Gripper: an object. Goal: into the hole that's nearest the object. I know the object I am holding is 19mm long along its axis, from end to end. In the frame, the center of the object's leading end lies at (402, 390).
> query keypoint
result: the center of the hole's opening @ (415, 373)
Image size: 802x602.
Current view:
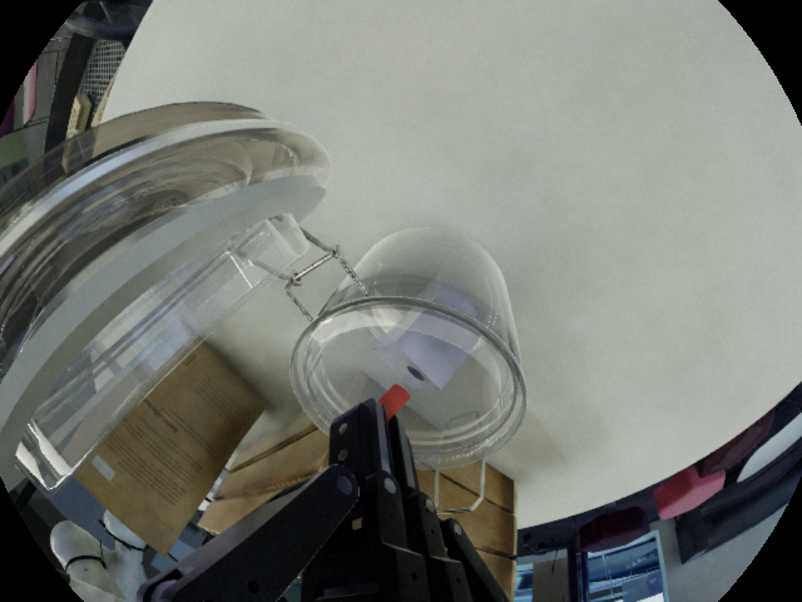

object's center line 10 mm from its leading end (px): (387, 407)
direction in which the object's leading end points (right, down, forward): [0.64, -0.65, 0.42]
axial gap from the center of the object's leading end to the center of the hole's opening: 1.05 cm
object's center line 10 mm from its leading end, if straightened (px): (387, 407)
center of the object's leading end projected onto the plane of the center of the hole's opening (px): (417, 372)
